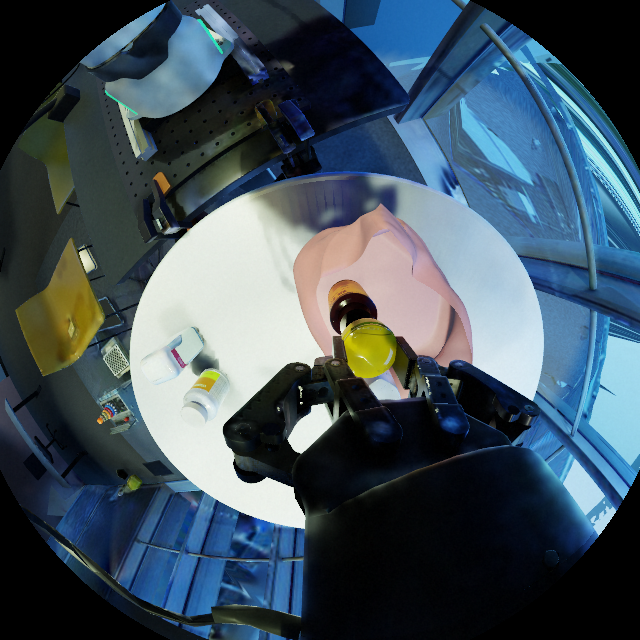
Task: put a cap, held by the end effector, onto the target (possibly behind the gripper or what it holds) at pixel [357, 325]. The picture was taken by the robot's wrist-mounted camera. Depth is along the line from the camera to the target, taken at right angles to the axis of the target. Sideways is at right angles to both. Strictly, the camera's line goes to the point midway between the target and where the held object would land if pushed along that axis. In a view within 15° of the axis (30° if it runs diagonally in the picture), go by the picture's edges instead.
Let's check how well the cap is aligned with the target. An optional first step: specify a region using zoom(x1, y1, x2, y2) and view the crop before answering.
zoom(320, 250, 450, 380)
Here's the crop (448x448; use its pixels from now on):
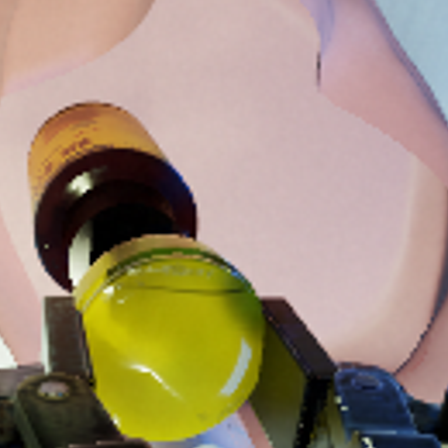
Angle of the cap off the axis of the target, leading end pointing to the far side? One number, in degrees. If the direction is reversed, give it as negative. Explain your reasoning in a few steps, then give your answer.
If it were straight, the cap would be seen about 27° from end-on
It's seen about 24° from end-on
Its tail end leans 27 - 24 = 3° to the near side, so its leading end points to the far side
Answer: 3
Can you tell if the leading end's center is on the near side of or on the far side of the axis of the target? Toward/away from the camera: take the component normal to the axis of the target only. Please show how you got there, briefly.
Leading end at (158, 327), target at (128, 261)
Gap along the axis ≈ 47.6 mm
Pushed straight on, it lands at (128, 249)
Its miss has a component of 11.4 px to the near side
Scale that way ≈ 3.54 px/mm
Offset = 11.4 / 3.54 = 3.2 mm
Answer: Near side
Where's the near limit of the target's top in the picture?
(108, 207)
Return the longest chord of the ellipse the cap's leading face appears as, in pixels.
191
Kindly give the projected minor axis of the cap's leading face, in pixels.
173
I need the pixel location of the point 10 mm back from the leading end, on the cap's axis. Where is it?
(167, 346)
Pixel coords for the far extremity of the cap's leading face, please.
(187, 405)
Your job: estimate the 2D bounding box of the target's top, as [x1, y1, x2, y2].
[69, 203, 187, 316]
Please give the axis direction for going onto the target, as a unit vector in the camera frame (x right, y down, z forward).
[0.01, -0.34, 0.94]
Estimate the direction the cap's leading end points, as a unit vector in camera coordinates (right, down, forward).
[-0.01, -0.27, 0.96]
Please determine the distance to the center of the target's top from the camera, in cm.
22.1 cm
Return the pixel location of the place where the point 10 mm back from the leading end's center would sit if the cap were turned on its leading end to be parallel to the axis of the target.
(166, 349)
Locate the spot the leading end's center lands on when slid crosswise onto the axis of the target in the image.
(158, 341)
